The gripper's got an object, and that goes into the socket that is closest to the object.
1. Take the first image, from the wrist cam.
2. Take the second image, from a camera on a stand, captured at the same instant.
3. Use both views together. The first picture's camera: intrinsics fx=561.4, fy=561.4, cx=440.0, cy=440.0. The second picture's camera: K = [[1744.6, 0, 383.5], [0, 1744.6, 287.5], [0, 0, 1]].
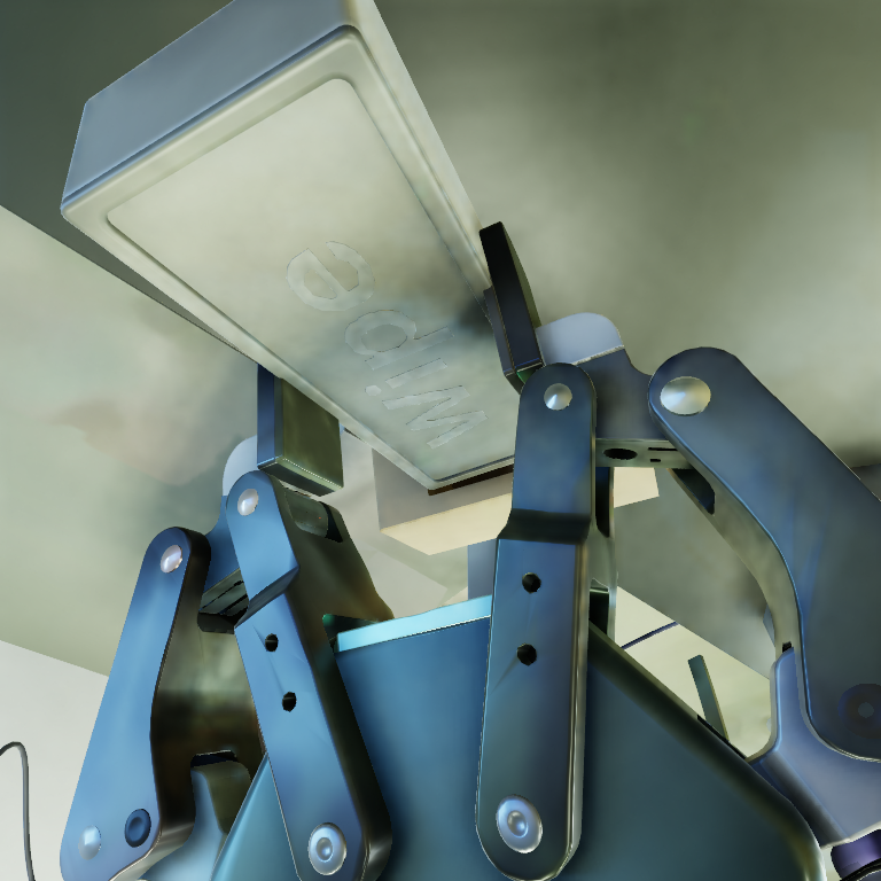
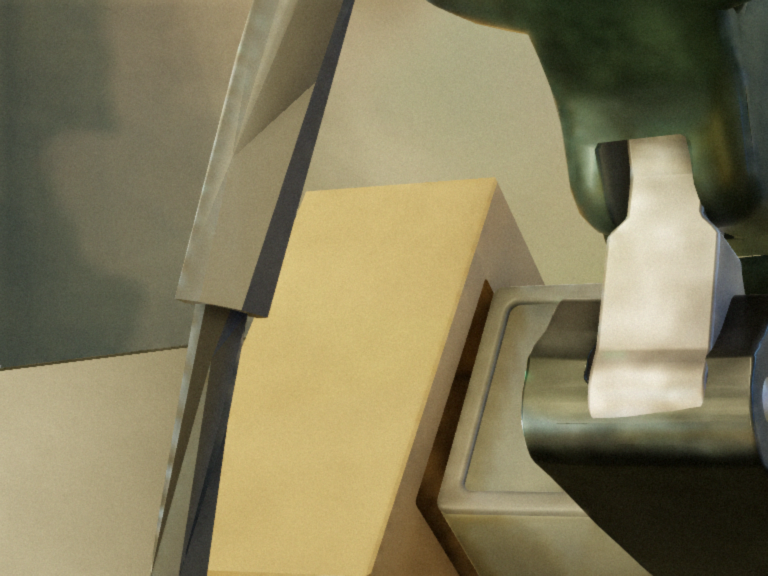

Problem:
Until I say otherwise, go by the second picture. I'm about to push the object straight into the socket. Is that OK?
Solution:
Yes. It's lined up and straight, so push it straight in.
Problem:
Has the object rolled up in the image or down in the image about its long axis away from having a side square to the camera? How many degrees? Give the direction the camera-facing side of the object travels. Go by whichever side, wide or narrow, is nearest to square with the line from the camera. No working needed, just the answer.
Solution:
up, 35°
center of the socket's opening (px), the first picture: [493, 435]
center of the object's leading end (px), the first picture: [491, 431]
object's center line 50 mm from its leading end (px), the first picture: [425, 352]
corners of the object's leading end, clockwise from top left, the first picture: [418, 421], [552, 371], [575, 444], [430, 491]
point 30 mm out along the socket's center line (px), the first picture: [460, 395]
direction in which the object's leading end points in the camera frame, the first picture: [0.40, 0.38, 0.83]
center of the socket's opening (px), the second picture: [478, 433]
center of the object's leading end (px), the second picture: [488, 435]
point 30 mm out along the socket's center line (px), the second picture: [637, 433]
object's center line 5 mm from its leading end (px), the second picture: [514, 435]
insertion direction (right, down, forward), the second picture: [-0.89, 0.04, 0.45]
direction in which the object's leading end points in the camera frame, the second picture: [-0.90, 0.04, 0.43]
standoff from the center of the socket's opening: 1.8 mm
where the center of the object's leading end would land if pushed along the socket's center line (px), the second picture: [479, 435]
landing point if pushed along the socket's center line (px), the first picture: [492, 433]
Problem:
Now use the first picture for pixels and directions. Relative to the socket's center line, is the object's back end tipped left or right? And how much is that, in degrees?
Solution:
left, 1°
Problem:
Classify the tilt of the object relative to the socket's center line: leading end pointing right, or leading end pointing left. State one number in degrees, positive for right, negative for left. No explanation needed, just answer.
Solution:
+1
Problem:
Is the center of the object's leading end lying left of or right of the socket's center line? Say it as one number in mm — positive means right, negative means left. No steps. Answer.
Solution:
0.0
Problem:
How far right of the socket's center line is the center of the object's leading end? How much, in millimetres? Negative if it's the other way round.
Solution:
0.0
